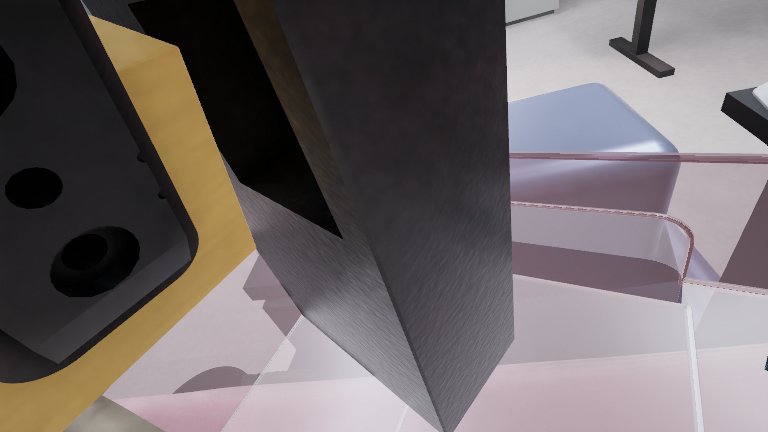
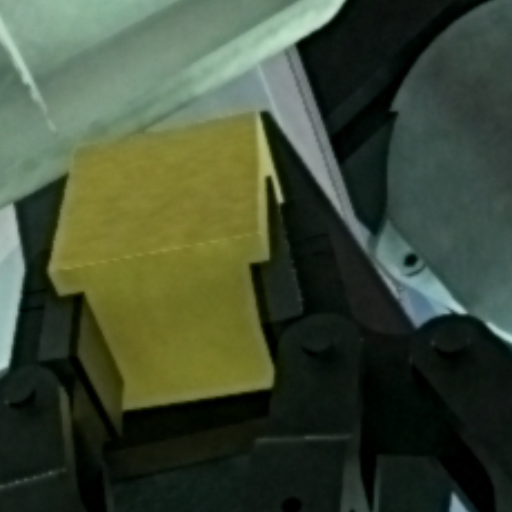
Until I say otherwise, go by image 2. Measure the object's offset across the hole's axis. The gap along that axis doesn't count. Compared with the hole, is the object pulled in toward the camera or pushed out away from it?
Pulled in
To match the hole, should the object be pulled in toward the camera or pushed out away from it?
Pushed out
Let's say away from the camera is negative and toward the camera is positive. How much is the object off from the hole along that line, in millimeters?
+1.7 mm
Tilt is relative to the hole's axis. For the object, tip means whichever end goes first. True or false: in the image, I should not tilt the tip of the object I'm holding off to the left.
False
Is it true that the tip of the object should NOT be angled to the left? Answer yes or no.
no
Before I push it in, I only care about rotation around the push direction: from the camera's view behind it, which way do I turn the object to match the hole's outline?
Counterclockwise
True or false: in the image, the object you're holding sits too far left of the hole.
False
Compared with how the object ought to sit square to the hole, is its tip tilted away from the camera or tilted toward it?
Away from the camera
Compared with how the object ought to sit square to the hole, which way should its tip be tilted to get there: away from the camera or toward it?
Toward it
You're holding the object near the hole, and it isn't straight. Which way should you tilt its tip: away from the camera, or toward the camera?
toward
